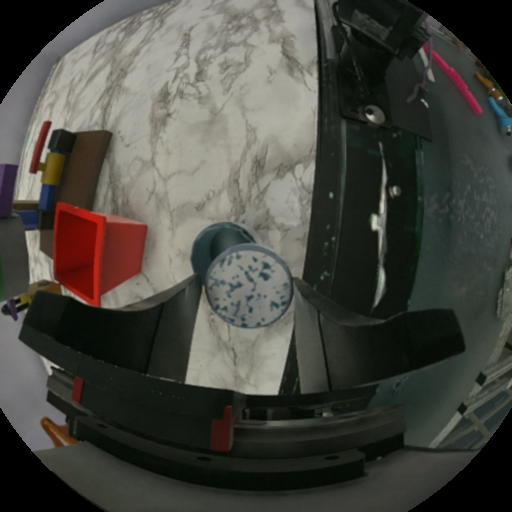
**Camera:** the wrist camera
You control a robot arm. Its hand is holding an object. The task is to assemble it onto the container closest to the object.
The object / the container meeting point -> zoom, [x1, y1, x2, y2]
[140, 140, 370, 370]
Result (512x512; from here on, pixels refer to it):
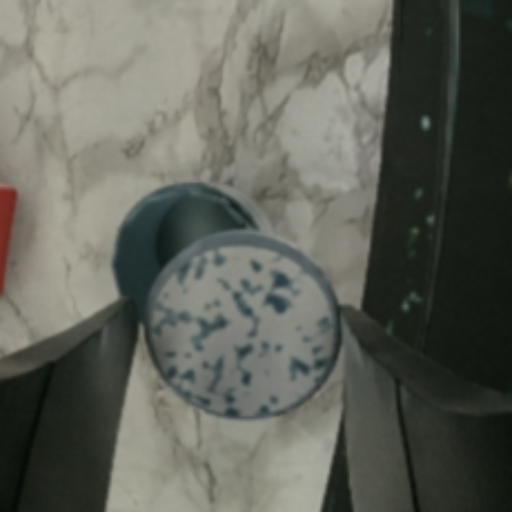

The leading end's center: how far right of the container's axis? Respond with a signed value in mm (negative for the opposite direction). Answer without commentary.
24

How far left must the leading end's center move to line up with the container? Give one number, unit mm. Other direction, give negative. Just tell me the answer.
24

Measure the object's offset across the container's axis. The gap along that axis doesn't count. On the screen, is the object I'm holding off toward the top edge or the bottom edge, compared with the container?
bottom

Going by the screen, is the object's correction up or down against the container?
The correction is up on the screen.

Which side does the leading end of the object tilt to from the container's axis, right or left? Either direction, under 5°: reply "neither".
neither

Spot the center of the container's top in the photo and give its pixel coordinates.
(182, 268)

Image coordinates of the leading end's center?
(243, 325)

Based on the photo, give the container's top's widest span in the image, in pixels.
154 px

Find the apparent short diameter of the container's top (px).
145 px

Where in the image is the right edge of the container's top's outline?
(261, 269)

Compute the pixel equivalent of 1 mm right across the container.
2.6

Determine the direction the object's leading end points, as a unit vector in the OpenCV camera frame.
[0.03, -0.19, 0.98]

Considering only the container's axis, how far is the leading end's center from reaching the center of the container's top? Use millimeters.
Can't tell exactly at this size: probably 1 to 19 mm. A closer look would help.

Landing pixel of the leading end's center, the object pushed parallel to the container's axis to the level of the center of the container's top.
(248, 313)

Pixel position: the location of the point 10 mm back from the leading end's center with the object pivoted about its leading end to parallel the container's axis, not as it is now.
(240, 334)
